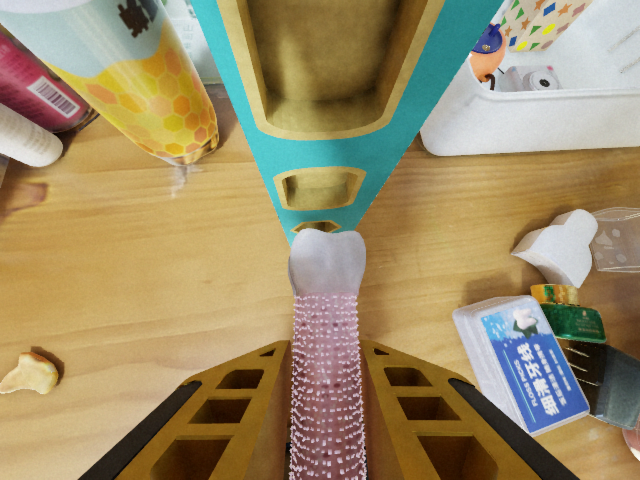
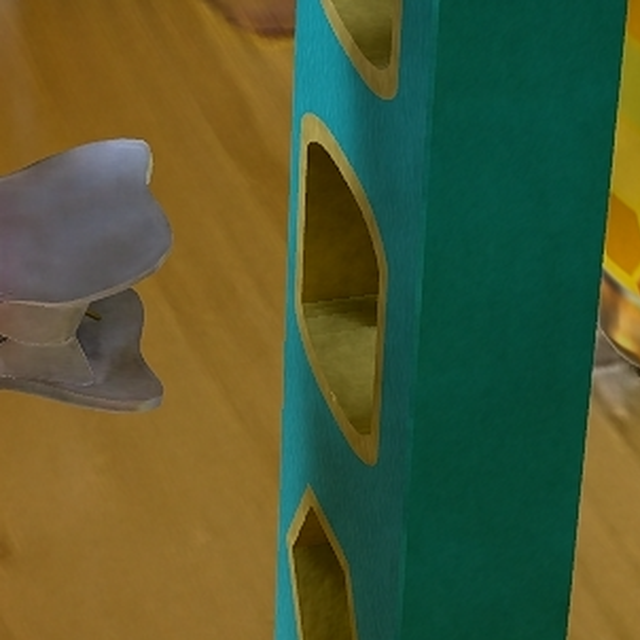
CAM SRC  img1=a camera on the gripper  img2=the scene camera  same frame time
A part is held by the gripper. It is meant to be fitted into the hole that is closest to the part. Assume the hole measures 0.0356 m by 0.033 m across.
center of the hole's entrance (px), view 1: [319, 192]
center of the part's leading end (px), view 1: [323, 239]
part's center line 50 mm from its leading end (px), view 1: [324, 371]
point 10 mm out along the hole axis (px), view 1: [321, 211]
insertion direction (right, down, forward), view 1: [-0.09, -0.96, 0.25]
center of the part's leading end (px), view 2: [157, 273]
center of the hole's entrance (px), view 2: [338, 288]
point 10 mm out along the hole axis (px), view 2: [268, 297]
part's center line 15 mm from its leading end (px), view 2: [45, 281]
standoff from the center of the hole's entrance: 25.2 mm
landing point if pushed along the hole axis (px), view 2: [338, 249]
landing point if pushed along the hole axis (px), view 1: [318, 186]
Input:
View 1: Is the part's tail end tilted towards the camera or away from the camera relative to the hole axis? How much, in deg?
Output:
towards, 1 degree
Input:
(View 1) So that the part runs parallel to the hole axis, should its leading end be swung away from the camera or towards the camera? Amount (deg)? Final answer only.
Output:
towards, 1 degree
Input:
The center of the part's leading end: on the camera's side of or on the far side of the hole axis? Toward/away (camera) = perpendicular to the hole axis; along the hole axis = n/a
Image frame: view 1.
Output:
camera's side
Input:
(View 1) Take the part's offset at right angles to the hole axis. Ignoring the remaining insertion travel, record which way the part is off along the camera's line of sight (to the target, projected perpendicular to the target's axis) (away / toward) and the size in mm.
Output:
Toward, 5.9 mm
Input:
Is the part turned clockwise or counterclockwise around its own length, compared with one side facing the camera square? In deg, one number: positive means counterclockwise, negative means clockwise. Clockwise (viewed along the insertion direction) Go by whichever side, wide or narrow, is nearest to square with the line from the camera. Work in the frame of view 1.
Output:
-12
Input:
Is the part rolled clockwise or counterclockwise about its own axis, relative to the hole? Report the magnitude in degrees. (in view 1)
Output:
clockwise, 8 degrees
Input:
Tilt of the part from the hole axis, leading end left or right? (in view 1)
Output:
right
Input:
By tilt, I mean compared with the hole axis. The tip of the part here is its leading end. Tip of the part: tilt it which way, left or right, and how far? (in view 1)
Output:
5° to the left
